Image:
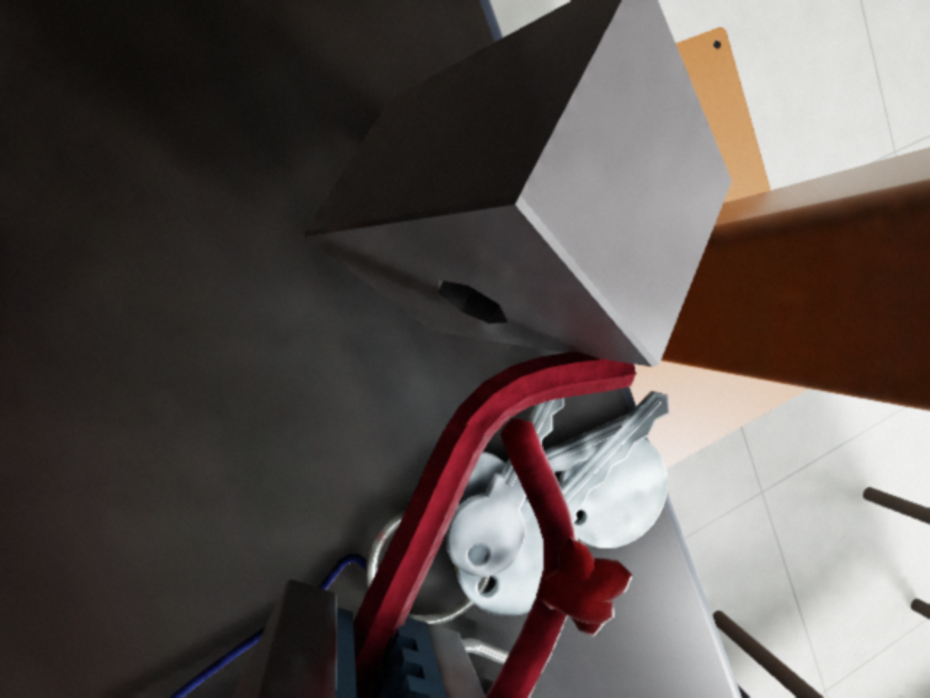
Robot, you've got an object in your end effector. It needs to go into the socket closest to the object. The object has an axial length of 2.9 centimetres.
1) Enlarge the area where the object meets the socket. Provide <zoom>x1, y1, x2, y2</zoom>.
<zoom>220, 218, 700, 698</zoom>
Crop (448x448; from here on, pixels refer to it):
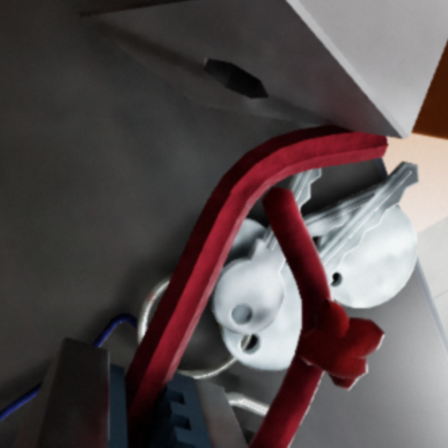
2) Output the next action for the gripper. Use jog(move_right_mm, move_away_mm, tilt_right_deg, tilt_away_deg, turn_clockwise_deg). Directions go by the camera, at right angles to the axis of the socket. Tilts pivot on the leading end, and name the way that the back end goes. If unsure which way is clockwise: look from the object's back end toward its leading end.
jog(-6.6, 0.8, -1, -5, 0)
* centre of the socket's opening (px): (235, 79)
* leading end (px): (241, 176)
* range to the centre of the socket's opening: 6.1 cm
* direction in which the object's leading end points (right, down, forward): [0.43, -0.89, 0.14]
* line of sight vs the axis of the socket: 71.5 deg
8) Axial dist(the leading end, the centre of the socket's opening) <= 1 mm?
no
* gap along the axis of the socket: 1.17 cm
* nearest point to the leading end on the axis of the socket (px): (196, 154)
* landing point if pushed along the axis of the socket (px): (278, 99)
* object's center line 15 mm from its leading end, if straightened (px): (188, 285)
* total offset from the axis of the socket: 0.66 cm
